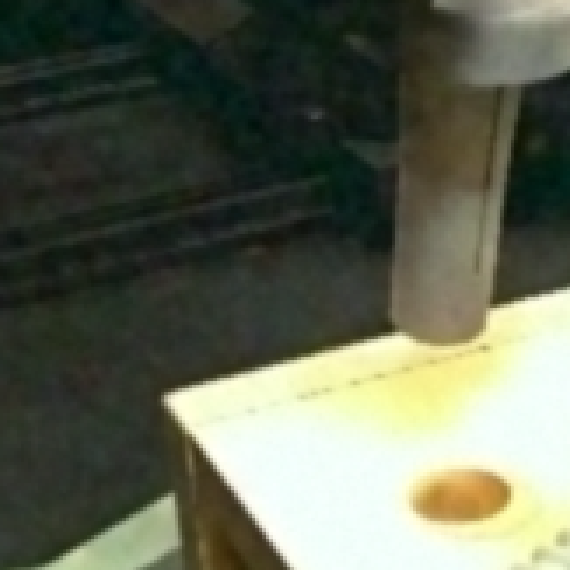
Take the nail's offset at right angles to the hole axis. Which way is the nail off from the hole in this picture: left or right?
left
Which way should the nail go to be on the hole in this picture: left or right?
right
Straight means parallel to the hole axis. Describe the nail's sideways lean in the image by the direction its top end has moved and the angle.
Right, 7°
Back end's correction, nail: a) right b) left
b
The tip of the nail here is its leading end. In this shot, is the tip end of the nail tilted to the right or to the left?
It's tilted to the left.
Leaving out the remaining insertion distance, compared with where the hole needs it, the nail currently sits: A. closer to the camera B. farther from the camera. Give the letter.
B
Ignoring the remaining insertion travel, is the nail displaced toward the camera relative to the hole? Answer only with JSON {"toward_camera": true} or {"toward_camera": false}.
{"toward_camera": false}
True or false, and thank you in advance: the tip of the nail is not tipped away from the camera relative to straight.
False
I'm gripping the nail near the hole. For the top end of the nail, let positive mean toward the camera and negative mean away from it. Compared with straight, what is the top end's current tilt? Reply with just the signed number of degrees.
6
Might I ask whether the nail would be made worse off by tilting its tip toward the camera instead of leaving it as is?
No
